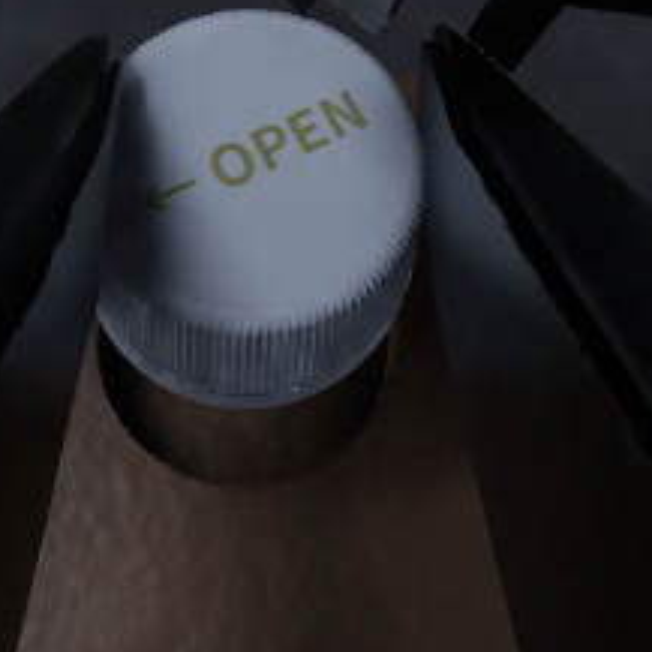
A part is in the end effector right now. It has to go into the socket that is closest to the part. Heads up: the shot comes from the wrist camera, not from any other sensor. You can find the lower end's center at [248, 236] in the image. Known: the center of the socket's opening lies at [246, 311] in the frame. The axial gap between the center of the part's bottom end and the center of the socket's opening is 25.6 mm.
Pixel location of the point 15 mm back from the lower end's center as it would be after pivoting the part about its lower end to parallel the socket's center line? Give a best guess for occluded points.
[253, 187]
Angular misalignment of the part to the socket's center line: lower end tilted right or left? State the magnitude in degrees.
0°
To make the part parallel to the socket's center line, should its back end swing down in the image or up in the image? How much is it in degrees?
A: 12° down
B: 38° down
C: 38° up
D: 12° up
A
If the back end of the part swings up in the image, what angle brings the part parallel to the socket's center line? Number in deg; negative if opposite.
-12
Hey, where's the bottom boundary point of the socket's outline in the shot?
[241, 488]
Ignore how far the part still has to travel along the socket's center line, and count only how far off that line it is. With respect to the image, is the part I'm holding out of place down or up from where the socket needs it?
up
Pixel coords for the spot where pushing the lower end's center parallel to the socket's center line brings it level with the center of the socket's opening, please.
[242, 300]
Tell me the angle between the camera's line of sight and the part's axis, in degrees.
26°
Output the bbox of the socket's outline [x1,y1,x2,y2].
[92, 158, 397, 486]
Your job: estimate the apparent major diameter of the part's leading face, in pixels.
328 px
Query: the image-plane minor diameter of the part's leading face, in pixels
317 px
